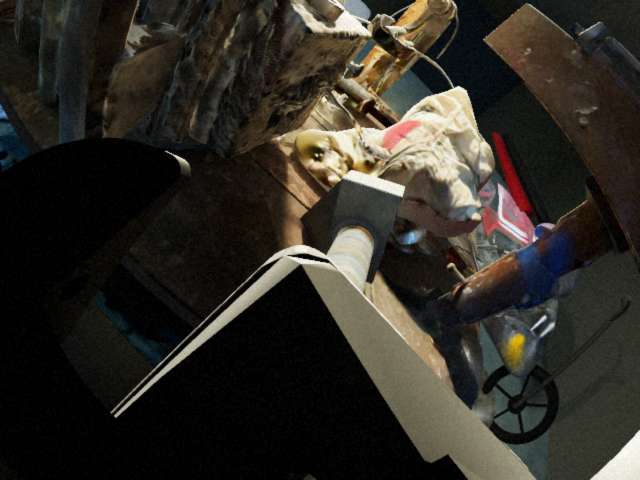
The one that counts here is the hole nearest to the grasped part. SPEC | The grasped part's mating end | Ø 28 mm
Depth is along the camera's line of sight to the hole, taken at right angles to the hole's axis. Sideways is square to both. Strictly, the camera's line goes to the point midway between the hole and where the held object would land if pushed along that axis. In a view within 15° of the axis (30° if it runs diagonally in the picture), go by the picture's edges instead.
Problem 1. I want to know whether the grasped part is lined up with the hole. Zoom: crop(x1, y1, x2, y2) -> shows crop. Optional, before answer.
crop(310, 200, 410, 300)
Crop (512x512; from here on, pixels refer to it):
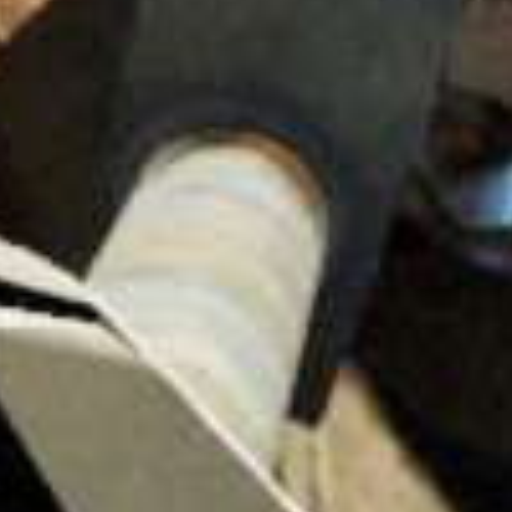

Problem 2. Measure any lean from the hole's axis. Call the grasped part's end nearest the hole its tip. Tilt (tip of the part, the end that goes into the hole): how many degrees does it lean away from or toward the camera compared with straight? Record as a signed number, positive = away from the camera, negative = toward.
6.2°

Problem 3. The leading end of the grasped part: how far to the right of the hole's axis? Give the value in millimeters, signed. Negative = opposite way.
1

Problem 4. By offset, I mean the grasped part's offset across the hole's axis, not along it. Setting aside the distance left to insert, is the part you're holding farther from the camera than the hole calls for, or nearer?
Nearer

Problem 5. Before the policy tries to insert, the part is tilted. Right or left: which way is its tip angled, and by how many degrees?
Left, 2.9 degrees

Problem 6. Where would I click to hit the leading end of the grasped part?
x=229, y=221

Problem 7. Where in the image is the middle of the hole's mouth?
x=227, y=212

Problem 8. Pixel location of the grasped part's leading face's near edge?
x=274, y=138

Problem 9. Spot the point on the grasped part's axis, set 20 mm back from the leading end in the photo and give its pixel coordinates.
x=209, y=274

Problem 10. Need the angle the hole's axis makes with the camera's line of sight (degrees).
27.3

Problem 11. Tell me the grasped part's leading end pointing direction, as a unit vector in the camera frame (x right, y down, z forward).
[0.24, -0.33, 0.91]

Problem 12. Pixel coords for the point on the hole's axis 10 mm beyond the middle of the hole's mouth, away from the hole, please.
x=211, y=241

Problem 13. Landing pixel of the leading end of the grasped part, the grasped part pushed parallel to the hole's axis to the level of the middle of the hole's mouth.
x=238, y=205

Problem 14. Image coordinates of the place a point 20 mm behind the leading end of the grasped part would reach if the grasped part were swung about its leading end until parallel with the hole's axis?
x=195, y=283

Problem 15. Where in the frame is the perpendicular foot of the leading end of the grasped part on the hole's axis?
x=217, y=229
